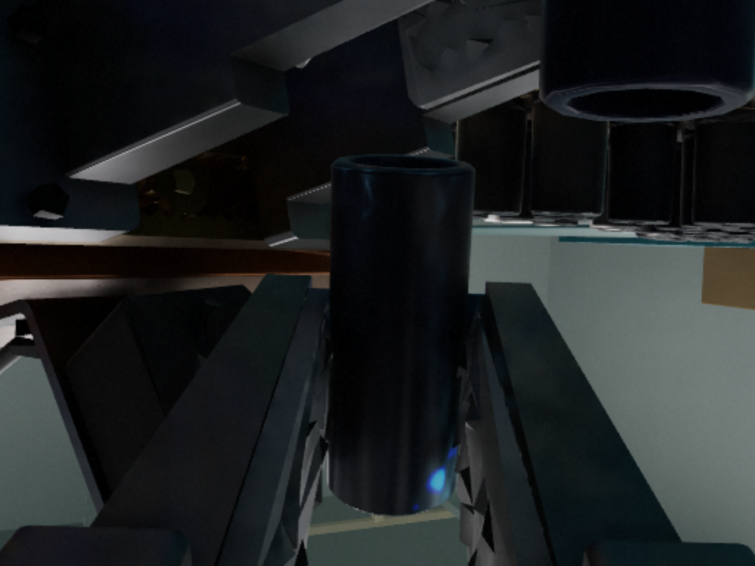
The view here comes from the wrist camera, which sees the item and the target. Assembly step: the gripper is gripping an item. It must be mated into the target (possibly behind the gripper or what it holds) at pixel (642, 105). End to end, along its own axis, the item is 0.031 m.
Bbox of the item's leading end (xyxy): [331, 154, 475, 170]
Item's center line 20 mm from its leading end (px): [395, 375]
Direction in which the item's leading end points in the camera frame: [0.04, -0.97, -0.23]
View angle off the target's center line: 78.9 degrees
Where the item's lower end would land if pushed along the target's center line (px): [407, 83]
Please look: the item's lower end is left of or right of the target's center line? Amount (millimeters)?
21.0 mm left
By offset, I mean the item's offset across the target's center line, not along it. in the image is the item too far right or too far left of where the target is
too far left
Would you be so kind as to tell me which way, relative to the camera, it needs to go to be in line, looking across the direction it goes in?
Away from the camera
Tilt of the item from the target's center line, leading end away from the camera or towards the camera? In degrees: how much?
12.3 degrees towards
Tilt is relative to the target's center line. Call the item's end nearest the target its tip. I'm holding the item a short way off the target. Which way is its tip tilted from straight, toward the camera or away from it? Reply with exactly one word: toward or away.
toward
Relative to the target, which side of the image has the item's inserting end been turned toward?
Right
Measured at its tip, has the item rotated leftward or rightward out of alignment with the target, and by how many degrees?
Rightward, 1.7°
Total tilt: 12.4 degrees
